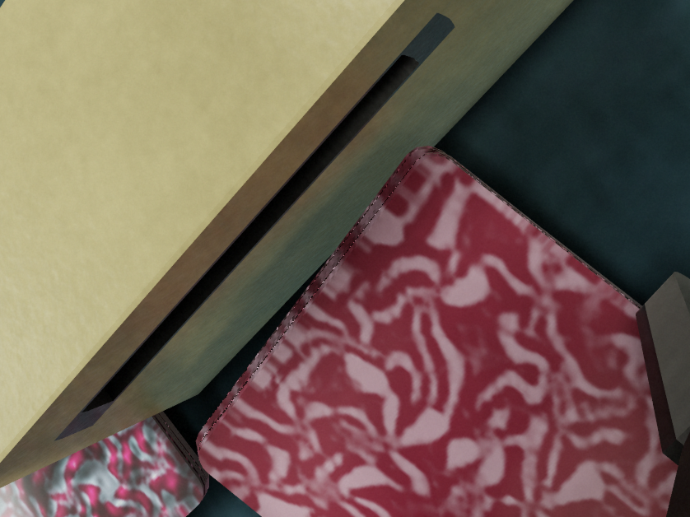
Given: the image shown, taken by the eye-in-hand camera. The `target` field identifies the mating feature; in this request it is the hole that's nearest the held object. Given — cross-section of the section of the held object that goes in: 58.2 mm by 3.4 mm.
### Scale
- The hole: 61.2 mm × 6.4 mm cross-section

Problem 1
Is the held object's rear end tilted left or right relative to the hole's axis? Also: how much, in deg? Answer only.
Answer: Right, 11°

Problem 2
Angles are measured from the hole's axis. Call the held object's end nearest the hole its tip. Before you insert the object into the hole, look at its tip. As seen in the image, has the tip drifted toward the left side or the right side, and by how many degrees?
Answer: The left side, 11 degrees

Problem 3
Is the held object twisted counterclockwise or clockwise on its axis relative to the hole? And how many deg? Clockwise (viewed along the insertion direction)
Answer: Counterclockwise, 1°

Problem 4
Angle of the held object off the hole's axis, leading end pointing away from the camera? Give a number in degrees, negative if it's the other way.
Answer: -8

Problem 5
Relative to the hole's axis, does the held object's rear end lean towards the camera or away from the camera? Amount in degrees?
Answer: Away, 8°

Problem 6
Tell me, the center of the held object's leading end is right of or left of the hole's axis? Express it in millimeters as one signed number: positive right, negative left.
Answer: 0.7

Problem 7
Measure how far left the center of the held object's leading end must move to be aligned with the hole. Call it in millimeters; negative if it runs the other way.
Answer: 0.7

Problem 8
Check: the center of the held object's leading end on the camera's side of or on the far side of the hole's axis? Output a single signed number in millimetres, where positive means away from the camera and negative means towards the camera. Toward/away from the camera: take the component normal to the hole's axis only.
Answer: 14.9

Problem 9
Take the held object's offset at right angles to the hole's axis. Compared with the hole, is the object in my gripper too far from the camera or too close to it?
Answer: It's too far from the camera.

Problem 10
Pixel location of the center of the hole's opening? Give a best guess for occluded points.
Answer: [240, 248]

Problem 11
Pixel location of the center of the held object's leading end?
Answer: [293, 302]

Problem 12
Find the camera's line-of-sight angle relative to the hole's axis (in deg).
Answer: 73°

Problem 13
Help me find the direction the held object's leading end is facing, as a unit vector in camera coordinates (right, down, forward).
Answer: [-0.79, -0.62, 0.03]

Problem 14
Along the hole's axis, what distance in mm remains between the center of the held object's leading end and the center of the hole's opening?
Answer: 6.2 mm

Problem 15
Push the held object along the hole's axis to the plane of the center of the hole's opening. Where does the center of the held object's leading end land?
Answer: [265, 268]

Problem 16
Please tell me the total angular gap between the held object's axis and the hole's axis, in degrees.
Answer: 14°
